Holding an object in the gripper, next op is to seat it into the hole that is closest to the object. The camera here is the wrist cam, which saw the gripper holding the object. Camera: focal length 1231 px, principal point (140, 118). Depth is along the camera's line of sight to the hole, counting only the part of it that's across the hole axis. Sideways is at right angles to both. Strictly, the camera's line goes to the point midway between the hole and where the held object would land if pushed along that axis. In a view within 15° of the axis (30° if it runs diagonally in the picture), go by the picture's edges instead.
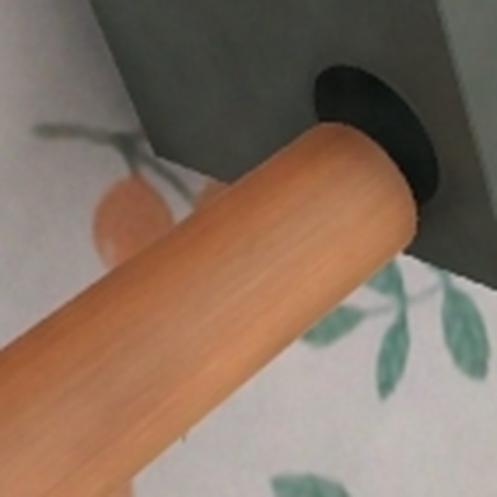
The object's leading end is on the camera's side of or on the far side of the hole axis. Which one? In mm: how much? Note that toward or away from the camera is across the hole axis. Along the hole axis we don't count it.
8.7 mm to the far side
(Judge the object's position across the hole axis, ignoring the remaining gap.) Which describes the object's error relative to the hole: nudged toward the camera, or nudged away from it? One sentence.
It's nudged away from the camera.
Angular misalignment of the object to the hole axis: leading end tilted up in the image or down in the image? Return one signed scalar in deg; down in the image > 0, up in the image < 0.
1.7
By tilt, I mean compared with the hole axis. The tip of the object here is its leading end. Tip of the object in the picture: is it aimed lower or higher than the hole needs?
lower
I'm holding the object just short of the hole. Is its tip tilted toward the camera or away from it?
Away from the camera.
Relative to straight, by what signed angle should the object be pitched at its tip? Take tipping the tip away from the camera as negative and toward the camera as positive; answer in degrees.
+2.0°
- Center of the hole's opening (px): (374, 136)
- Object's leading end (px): (363, 184)
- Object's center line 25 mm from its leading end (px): (260, 263)
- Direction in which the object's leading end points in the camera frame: [0.76, -0.50, 0.42]
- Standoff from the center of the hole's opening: 2.8 mm
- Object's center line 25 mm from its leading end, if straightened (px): (261, 268)
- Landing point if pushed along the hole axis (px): (373, 175)
